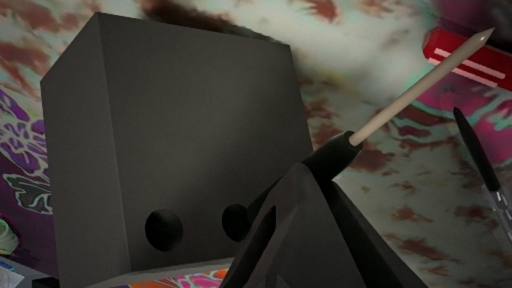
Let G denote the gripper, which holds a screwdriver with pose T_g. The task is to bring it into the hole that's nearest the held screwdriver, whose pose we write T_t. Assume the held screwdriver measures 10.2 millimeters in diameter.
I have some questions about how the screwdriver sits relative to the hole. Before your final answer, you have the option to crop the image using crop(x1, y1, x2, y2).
crop(200, 180, 300, 280)
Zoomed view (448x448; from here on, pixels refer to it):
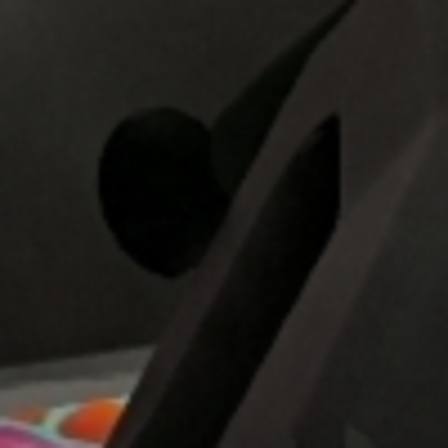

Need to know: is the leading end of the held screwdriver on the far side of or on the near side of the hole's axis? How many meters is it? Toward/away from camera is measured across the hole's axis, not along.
0.0017 m to the near side

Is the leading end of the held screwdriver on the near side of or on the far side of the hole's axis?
near side

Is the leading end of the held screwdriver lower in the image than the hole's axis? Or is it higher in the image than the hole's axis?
lower

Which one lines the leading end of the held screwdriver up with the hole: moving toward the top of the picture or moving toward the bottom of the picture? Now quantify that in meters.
0.0007 m up
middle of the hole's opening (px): [170, 192]
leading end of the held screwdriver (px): [255, 172]
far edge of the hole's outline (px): [235, 169]
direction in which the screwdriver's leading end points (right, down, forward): [-0.48, 0.49, 0.73]
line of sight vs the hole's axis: 38°
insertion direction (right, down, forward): [-0.60, 0.31, 0.73]
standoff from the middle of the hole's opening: 0.0120 m
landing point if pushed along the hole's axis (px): [156, 207]
